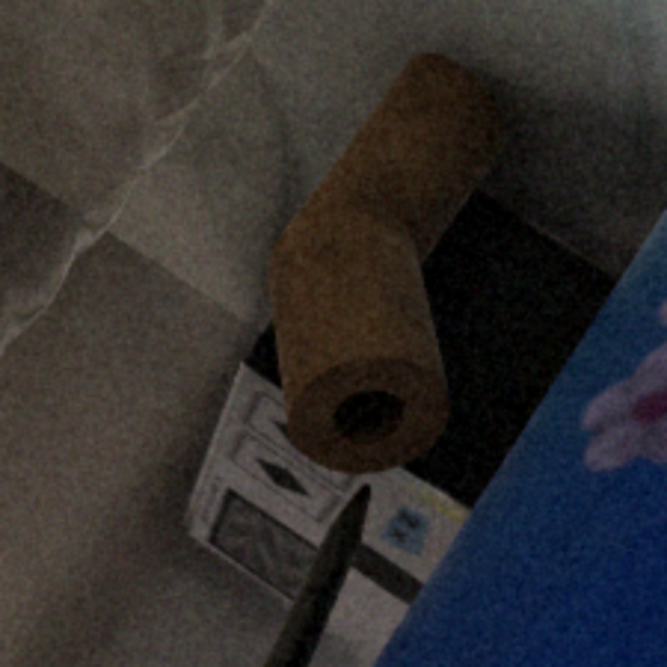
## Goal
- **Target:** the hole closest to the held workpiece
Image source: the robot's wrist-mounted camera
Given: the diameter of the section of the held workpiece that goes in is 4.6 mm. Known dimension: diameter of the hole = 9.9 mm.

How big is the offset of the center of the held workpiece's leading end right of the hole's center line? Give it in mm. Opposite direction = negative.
-1.9
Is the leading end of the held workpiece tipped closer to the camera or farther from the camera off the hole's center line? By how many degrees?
24° farther
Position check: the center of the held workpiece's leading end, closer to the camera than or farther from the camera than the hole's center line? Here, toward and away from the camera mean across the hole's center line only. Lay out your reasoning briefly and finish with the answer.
Leading end at (366, 486), hole at (369, 417)
Gap along the axis ≈ 7.3 mm
Pushed straight in, it lands at (360, 448)
Its miss has a component of 28.7 px farther from the camera
Scale that way ≈ 5.26 px/mm
Offset = 28.7 / 5.26 = 5.5 mm
Answer: farther
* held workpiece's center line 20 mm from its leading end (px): (336, 553)
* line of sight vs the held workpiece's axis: 27°
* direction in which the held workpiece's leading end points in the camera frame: [0.32, -0.45, 0.84]
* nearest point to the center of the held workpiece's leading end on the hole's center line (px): (376, 455)
